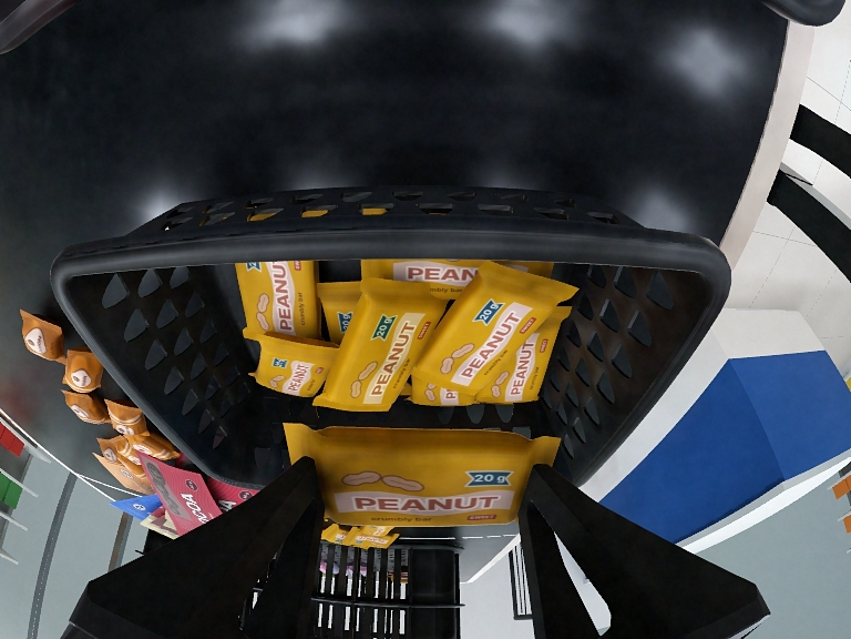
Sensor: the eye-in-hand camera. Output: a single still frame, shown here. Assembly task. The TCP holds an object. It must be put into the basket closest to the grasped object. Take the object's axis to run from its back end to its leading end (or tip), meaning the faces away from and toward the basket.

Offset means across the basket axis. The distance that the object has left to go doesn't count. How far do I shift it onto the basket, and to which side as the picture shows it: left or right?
17 mm to the left
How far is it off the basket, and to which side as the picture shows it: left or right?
17 mm to the right
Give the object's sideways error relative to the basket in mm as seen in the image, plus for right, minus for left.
+17 mm
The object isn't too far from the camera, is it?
No, it isn't.
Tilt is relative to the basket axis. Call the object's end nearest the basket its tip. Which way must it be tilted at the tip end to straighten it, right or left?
left
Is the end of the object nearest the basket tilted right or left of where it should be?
right
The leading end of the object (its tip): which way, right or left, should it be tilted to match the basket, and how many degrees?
Left, 1.7°
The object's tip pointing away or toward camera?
away
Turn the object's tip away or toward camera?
toward
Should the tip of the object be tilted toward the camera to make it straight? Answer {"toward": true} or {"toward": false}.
{"toward": true}
